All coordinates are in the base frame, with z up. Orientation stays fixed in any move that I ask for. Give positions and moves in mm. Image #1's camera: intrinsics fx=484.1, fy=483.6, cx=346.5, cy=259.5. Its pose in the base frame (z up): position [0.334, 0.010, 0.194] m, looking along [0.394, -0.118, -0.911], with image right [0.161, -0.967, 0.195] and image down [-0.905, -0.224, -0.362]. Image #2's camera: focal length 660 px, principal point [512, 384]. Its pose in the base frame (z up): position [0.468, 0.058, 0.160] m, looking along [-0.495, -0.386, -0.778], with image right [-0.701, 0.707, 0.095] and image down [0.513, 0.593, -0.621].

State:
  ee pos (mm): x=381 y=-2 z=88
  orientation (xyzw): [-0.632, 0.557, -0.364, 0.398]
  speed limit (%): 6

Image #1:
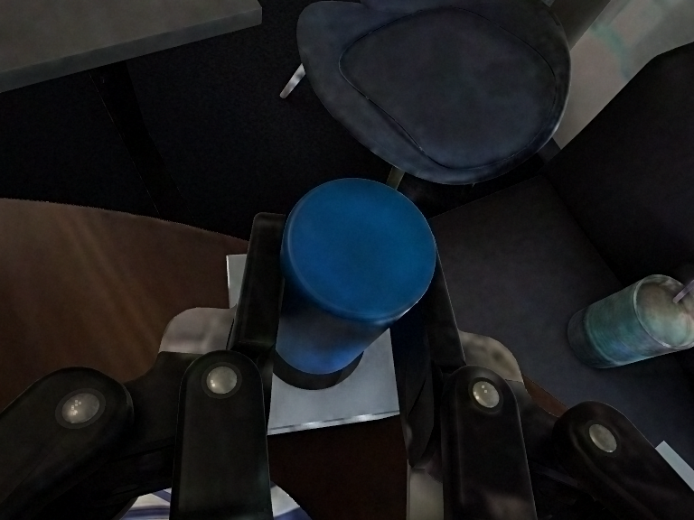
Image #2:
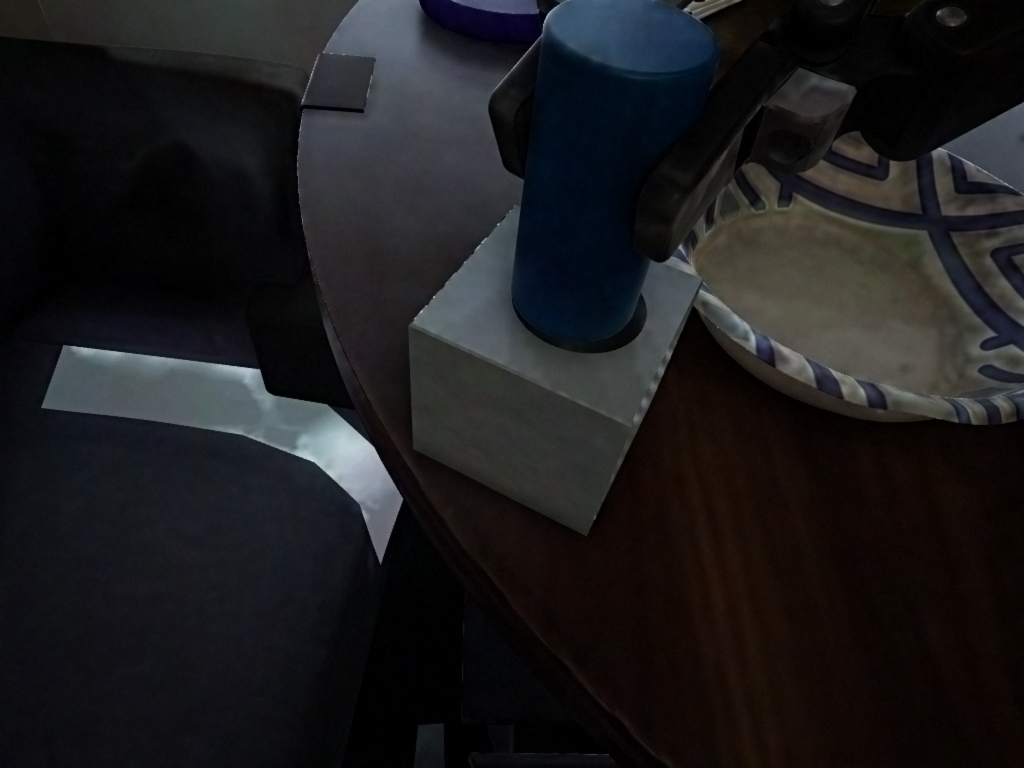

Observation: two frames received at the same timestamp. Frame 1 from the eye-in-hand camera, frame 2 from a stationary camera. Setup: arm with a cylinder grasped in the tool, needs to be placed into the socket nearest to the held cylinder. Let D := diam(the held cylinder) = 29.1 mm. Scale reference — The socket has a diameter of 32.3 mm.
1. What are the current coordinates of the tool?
x=381 y=-2 z=88

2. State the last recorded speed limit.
6%

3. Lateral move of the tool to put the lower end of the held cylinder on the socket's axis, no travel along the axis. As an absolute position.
x=379 y=-1 z=88
